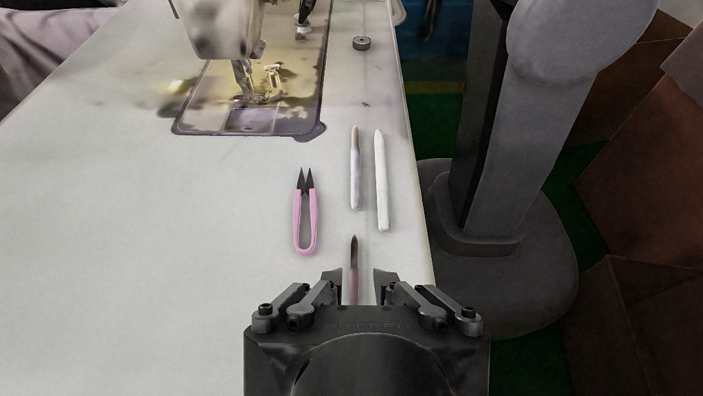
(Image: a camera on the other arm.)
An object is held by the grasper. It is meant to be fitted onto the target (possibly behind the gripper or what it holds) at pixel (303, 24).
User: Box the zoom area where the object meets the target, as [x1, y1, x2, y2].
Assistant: [250, 0, 350, 100]
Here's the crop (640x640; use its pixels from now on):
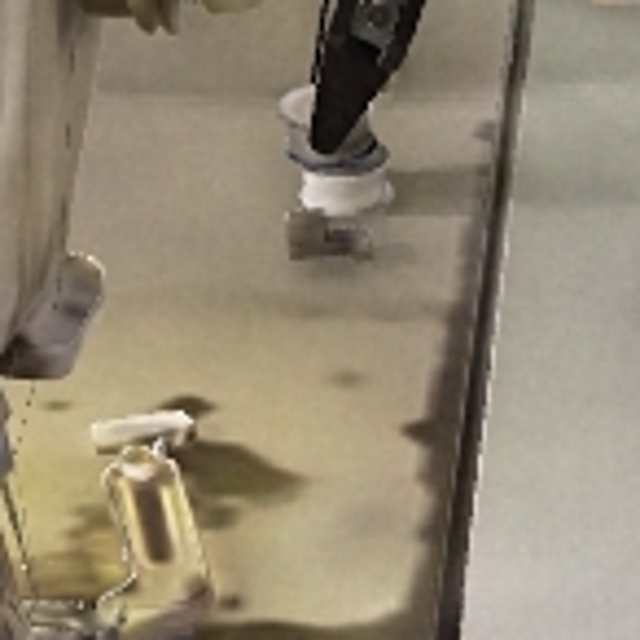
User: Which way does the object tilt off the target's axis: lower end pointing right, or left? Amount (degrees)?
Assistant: right, 2°
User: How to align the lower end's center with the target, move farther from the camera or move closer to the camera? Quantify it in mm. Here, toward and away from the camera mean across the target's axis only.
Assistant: Unclear from this view: probably between 9.0 mm closer and 2.0 mm farther. I'd look again from closer, or from another side.
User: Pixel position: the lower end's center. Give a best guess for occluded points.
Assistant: (330, 146)
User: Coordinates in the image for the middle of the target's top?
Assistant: (343, 155)
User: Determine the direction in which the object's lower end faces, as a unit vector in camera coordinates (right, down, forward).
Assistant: [0.01, 0.58, 0.82]
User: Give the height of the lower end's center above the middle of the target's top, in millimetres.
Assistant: 2.0 mm
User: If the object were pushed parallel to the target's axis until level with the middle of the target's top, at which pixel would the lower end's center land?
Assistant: (330, 153)
